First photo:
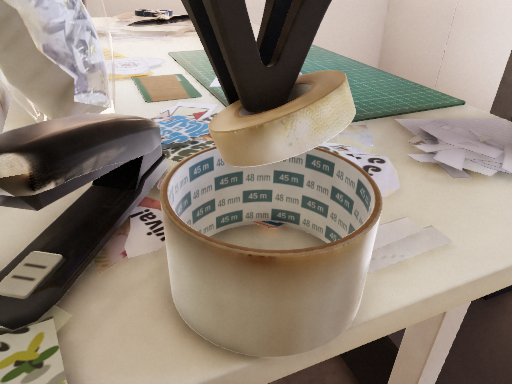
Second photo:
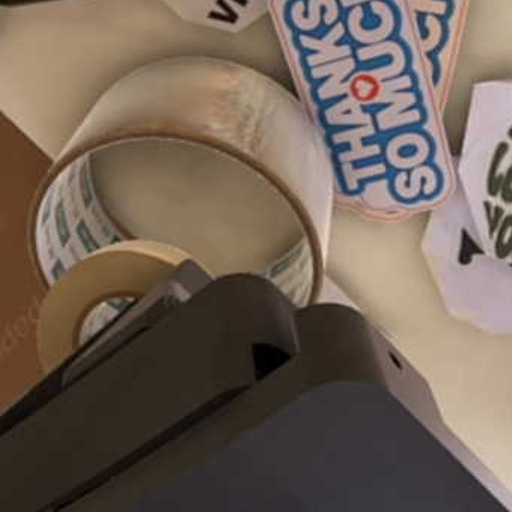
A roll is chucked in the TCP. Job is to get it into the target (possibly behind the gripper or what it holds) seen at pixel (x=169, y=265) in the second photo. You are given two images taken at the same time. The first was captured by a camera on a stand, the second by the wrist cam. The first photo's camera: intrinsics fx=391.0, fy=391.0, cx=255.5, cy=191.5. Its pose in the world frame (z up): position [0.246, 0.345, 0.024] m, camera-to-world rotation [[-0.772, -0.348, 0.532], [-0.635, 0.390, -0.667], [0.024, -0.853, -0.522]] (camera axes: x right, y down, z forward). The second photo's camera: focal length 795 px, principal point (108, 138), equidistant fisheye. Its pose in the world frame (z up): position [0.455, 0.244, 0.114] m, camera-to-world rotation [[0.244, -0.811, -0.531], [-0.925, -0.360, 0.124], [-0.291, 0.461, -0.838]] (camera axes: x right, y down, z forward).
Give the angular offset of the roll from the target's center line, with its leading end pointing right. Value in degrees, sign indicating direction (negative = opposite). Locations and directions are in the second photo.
10
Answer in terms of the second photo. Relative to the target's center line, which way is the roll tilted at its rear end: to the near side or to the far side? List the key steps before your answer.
Leading end at (144, 332)
10 mm back along its center line: (131, 345)
If it were straight, that would be at (133, 359)
The difference has a component of 10.2 px to the near side
At about 2.89 px/mm, that's 10.2 / 2.89 = 3.5 mm
Its rear end leans asin(3.5 / 10) = 20° that way, so its leading end points to the far side
Final answer: Near side
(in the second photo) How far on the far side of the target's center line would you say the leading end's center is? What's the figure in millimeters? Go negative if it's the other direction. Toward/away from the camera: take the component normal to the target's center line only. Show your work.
The second photo: leading end at (144, 332), target at (169, 265)
The first photo: leading end at (286, 132), target at (270, 183)
Let g be the gap along the axis, d the offset away from the second photo's camera, and s the offset to the right in the second photo
s ≈ 0.2 mm
In the second photo it looks 18.0 mm out along the axis: 0.63 g + 0.77 d = 18.0
In the first photo it looks 17.5 mm out along the axis: 0.86 g - 0.29 d + 0.41 s = 17.5
Solving: g = 22.1 mm, d = 5.3 mm
Final answer: 5.3
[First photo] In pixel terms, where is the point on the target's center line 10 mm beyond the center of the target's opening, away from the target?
(272, 159)
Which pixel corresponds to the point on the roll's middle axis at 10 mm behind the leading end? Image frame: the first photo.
(276, 105)
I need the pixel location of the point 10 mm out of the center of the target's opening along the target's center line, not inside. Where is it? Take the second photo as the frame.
(160, 288)
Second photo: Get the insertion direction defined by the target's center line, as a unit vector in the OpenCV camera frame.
[0.29, -0.46, 0.84]
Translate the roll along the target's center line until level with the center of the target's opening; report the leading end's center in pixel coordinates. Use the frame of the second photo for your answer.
(164, 279)
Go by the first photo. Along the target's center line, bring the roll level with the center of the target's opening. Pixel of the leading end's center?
(282, 188)
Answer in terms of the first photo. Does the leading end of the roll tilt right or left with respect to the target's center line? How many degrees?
Right, 23 degrees
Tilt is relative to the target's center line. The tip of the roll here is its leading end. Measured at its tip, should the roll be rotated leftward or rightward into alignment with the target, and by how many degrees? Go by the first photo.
Leftward, 23°
